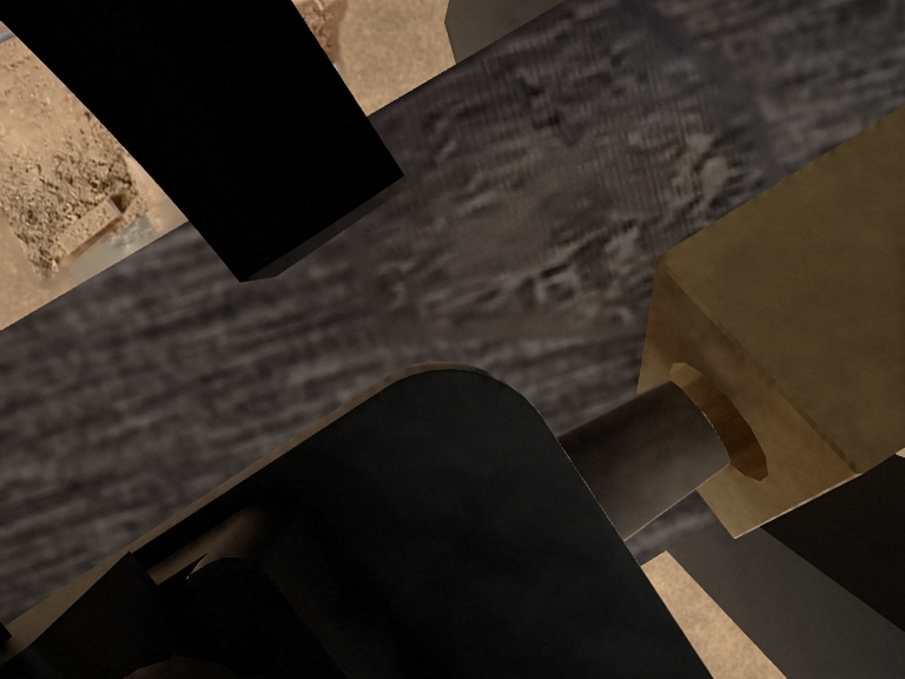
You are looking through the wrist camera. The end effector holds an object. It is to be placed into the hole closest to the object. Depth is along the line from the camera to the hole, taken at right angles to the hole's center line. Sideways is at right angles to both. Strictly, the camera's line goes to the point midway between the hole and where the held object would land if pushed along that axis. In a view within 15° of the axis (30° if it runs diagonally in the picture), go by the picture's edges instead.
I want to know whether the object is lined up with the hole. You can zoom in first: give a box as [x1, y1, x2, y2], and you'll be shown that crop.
[570, 270, 830, 530]
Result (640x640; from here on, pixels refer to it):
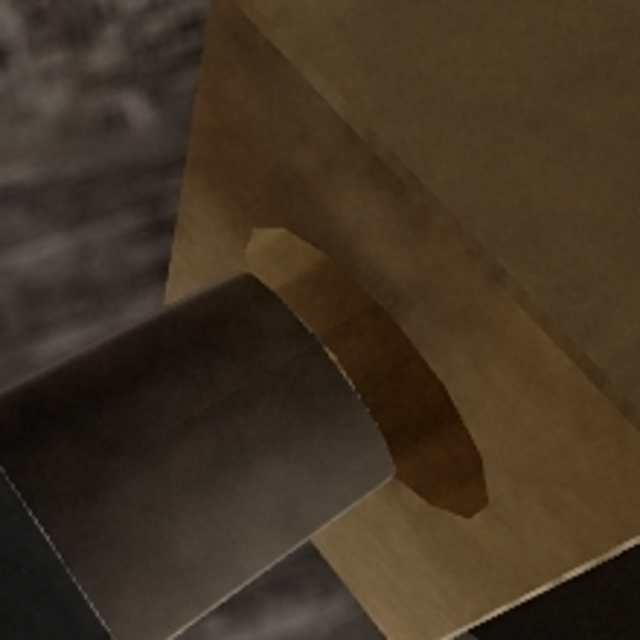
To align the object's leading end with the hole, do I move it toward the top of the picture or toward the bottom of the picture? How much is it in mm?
down, 2 mm
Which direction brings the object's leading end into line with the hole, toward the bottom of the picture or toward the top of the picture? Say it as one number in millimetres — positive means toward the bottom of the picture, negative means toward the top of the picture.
2
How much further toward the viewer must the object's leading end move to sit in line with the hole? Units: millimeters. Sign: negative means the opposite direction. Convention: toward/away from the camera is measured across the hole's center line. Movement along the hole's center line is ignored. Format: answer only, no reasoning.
-7
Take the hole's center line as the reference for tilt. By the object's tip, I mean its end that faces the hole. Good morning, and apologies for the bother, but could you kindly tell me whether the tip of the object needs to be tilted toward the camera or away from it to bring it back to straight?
Away
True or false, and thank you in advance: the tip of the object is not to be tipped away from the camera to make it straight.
False
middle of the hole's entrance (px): (357, 369)
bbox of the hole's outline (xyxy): [246, 227, 488, 518]
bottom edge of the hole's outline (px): (473, 518)
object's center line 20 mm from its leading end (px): (101, 500)
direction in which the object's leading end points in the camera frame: [0.83, -0.55, -0.09]
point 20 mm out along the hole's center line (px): (140, 504)
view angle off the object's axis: 79°
